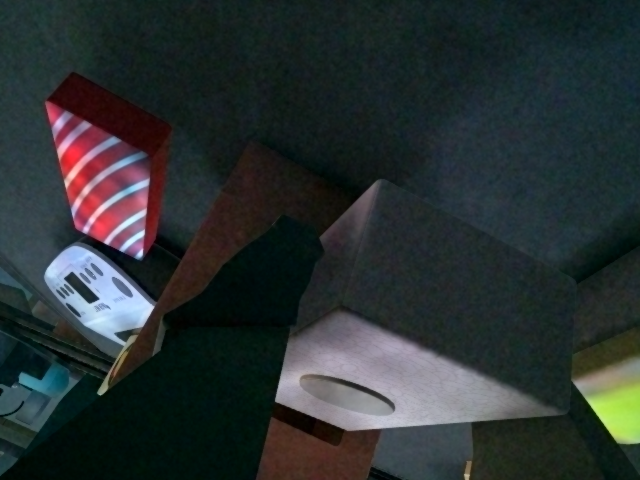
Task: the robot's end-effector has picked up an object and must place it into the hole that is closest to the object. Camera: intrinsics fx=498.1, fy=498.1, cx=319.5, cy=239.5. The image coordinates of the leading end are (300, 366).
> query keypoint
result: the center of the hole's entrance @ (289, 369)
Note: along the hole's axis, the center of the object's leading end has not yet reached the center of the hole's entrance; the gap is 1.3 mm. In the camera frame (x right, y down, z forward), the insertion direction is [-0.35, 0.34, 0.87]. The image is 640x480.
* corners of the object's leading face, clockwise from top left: (252, 302), (370, 354), (349, 432), (220, 380)
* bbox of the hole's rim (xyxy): [198, 294, 368, 447]
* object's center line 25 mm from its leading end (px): (338, 350)
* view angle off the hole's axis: 18 deg
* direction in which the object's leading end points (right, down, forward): [-0.37, 0.36, 0.86]
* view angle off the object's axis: 21 deg
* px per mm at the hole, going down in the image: 3.9
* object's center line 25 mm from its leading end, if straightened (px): (336, 353)
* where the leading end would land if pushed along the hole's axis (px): (298, 367)
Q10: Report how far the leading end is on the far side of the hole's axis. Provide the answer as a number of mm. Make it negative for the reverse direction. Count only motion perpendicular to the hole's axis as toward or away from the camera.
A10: 2.7
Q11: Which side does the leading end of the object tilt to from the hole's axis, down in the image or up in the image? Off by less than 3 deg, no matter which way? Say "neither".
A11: neither
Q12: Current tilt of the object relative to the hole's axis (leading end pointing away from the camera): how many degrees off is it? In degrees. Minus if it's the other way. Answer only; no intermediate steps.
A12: -2
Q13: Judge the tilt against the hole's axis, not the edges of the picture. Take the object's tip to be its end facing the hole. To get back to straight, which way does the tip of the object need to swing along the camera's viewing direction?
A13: Away from the camera
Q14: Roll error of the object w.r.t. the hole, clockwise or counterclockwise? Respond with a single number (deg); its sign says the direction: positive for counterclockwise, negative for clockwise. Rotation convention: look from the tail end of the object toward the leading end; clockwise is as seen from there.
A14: 3
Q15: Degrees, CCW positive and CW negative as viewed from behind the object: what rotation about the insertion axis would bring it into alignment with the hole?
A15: -3°
